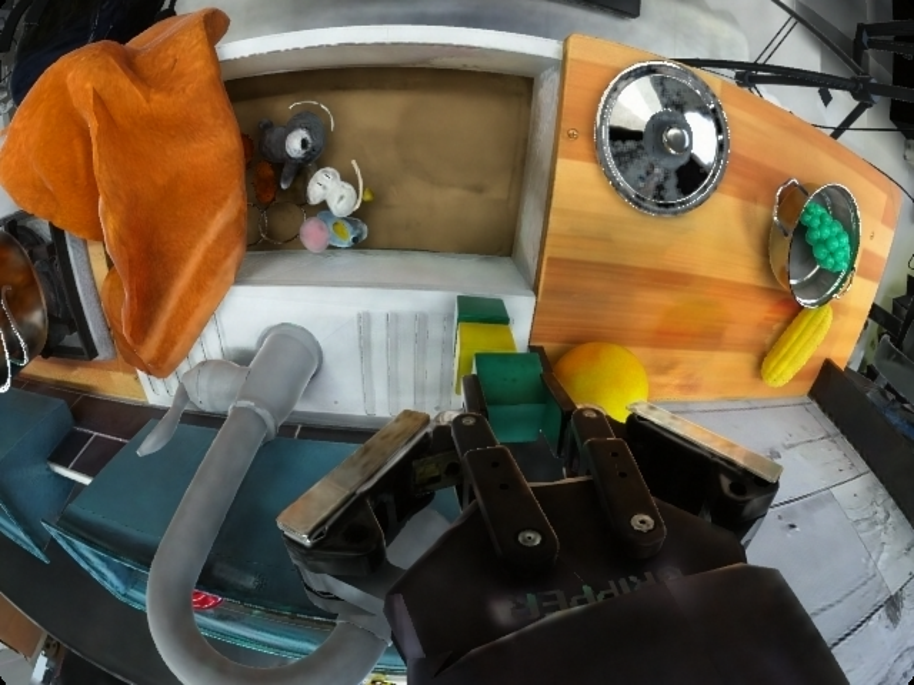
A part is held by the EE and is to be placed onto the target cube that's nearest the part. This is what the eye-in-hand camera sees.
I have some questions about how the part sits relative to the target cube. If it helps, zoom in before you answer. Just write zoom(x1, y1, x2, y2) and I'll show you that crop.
zoom(390, 280, 570, 460)
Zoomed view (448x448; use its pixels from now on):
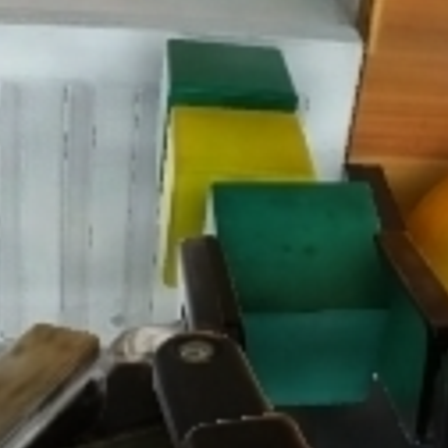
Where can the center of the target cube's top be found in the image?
(238, 236)
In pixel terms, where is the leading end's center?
(279, 234)
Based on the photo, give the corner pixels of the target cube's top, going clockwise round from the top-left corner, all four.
(174, 171), (319, 179), (296, 295), (162, 290)
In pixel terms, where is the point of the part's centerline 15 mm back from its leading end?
(290, 296)
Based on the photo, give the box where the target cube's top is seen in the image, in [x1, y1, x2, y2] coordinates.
[162, 171, 319, 295]
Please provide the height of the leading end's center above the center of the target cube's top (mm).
12.1
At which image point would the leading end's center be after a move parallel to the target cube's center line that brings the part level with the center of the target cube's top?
(271, 200)
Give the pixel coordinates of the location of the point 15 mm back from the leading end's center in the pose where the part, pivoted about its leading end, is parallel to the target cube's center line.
(290, 282)
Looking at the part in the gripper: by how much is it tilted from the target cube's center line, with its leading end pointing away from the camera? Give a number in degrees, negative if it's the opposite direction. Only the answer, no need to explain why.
-14
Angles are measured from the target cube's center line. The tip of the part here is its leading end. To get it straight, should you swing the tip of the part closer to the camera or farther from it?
farther
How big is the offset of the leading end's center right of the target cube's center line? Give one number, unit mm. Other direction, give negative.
8.0
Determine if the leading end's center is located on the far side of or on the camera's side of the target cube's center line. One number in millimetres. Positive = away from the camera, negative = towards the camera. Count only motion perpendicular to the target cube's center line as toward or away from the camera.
-7.2
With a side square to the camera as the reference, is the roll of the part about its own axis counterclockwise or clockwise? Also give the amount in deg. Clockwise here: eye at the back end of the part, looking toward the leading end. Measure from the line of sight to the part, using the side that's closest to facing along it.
14 degrees clockwise
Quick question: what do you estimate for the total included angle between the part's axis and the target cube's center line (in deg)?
14
